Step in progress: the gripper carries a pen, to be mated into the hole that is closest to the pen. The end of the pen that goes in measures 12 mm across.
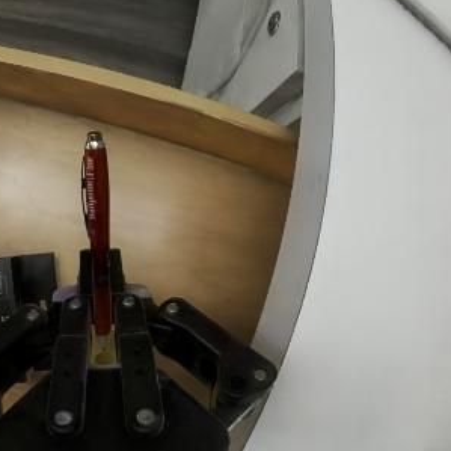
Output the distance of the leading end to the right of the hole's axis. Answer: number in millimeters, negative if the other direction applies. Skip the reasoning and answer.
0
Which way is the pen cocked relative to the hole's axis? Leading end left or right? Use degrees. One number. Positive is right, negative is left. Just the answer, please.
-1
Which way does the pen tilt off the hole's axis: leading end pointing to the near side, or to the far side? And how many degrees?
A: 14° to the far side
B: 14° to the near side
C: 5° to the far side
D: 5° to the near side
B
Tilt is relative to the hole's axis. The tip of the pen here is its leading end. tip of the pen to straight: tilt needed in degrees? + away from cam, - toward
+14°
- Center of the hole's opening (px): [104, 360]
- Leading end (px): [103, 349]
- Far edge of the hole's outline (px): [104, 351]
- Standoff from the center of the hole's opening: 9 mm
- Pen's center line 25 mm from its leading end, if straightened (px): [102, 325]
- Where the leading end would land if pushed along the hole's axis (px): [104, 357]
